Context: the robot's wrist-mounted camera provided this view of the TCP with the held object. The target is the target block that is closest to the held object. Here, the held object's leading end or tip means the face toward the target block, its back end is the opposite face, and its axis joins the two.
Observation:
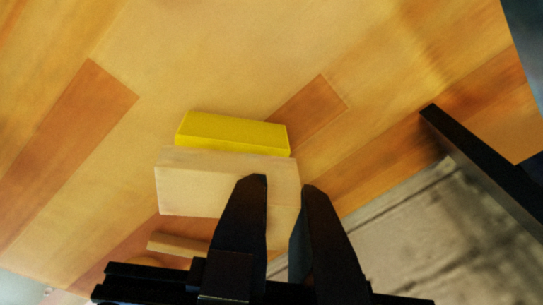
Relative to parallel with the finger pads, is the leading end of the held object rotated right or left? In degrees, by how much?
Left, 5 deg

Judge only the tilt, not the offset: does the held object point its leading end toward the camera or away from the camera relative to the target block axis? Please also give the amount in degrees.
Toward, 5 deg

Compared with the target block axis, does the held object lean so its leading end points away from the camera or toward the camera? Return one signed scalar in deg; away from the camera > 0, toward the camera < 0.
-5

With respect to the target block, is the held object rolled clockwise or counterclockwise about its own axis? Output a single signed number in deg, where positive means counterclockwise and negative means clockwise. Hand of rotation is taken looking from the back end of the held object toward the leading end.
1

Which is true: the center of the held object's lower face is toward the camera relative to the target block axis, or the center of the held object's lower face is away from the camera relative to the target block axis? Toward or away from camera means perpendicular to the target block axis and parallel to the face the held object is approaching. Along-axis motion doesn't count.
Toward

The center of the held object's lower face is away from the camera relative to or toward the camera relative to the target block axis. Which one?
Toward

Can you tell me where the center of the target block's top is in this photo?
(231, 165)

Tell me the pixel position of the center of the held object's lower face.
(229, 174)

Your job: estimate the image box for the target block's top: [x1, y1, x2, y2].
[173, 134, 291, 191]

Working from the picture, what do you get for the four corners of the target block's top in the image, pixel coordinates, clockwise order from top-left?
(173, 134), (291, 150), (279, 191), (173, 179)

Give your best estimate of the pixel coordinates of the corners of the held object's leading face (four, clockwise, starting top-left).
(163, 143), (296, 157), (282, 199), (167, 190)

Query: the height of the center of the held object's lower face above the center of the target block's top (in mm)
18.4 mm

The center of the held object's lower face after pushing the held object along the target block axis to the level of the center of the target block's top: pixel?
(232, 152)
